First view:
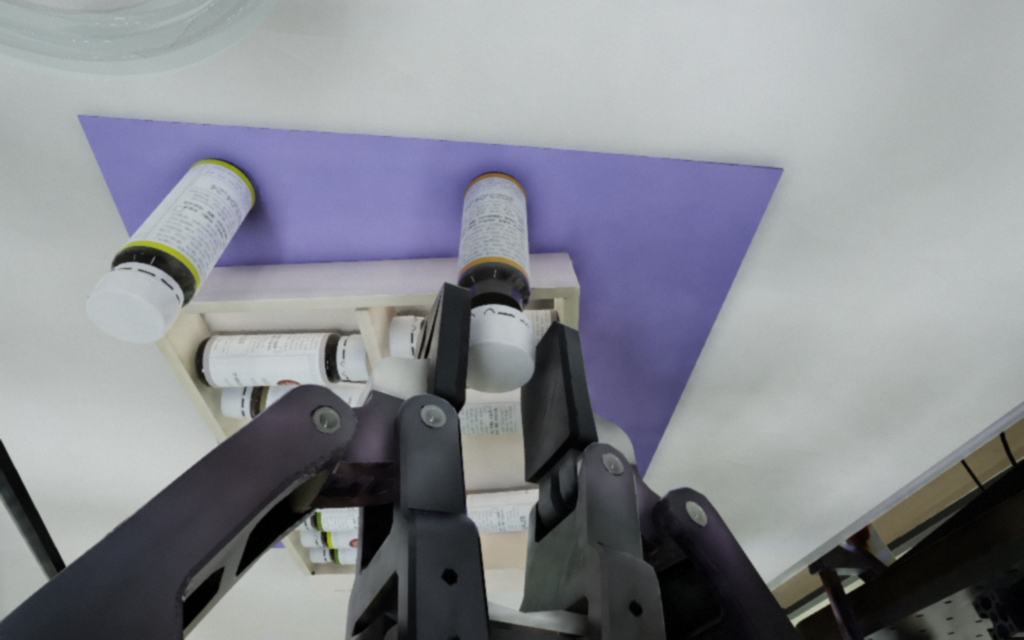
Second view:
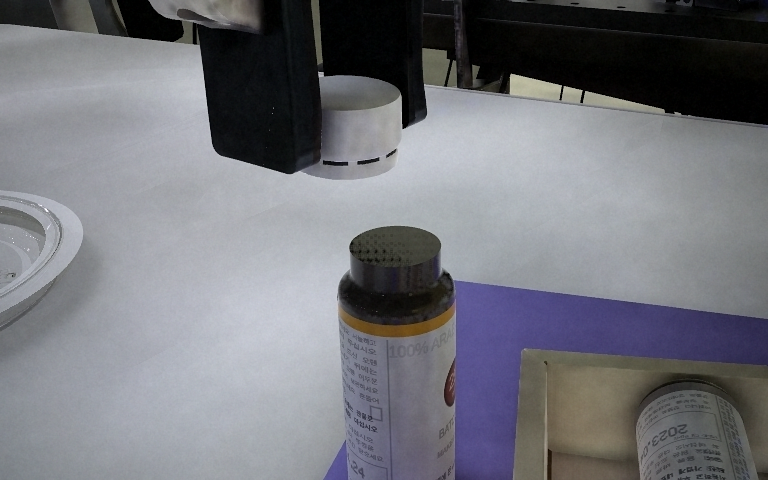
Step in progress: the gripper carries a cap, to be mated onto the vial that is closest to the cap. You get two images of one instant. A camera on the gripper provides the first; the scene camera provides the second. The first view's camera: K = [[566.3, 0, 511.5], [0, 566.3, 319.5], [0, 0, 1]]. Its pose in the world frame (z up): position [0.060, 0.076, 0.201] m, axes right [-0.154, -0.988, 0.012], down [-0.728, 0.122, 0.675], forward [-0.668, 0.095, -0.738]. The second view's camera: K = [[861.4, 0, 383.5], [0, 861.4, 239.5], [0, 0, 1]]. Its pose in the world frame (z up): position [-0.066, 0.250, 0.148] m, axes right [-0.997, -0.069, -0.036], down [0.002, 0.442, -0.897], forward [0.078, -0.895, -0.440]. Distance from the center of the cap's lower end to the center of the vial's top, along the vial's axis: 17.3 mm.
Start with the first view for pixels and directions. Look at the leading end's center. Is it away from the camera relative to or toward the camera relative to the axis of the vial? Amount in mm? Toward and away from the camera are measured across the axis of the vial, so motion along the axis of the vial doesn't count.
9.7 mm toward

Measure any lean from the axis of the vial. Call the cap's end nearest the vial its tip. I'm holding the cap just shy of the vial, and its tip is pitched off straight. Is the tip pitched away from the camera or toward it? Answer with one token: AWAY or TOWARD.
TOWARD

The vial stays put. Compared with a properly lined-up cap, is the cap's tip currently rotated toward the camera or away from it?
The tip is rotated 3° toward the camera.

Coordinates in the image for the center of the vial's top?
(492, 315)

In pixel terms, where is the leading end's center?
(494, 331)

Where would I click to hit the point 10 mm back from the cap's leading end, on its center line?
(494, 358)

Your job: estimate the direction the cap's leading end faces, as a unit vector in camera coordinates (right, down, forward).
[0.00, -0.72, 0.70]

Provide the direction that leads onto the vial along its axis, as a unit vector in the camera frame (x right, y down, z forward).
[-0.01, -0.67, 0.74]

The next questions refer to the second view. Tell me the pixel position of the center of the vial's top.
(395, 245)

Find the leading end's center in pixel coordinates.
(344, 159)

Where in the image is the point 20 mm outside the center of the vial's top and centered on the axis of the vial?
(391, 149)

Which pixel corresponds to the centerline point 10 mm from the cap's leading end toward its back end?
(344, 109)

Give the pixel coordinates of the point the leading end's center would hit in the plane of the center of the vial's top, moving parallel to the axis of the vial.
(349, 239)

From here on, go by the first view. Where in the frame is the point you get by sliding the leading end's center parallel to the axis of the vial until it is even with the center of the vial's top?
(495, 290)

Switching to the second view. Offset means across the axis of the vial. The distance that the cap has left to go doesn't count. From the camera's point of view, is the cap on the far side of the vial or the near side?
The far side
